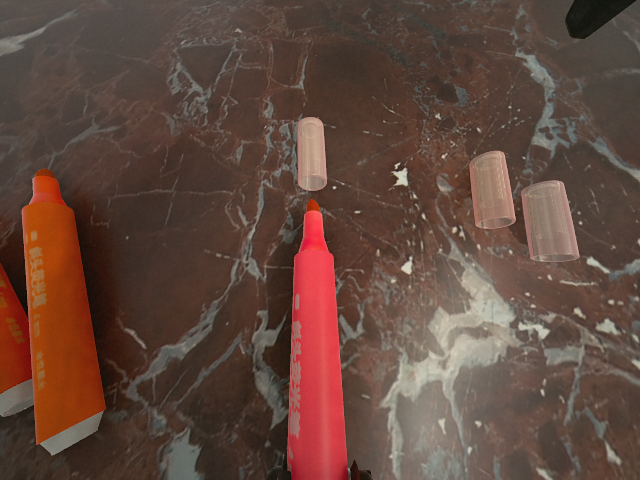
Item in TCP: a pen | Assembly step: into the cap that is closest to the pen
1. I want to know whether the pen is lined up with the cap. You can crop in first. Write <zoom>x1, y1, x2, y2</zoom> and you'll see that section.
<zoom>230, 120, 400, 290</zoom>
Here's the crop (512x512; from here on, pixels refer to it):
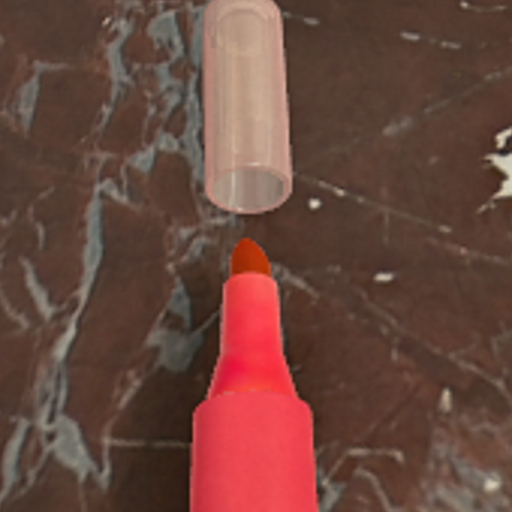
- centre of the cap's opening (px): (248, 190)
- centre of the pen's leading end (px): (249, 248)
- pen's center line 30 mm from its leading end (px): (252, 442)
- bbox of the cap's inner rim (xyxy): [214, 170, 282, 209]
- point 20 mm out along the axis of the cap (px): (252, 301)
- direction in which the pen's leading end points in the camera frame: [-0.03, -0.88, 0.46]
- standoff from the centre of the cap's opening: 15.0 mm
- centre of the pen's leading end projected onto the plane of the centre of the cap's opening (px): (246, 160)
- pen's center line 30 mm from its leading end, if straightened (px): (257, 453)
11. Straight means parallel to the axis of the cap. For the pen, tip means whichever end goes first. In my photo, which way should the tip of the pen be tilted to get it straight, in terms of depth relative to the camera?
Toward the camera
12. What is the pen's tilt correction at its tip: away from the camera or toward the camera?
The tip needs 10° toward the camera.
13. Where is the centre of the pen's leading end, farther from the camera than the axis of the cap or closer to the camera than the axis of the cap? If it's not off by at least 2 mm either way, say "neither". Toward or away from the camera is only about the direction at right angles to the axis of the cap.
closer
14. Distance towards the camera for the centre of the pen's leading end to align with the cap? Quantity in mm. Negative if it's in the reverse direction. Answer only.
-8.1
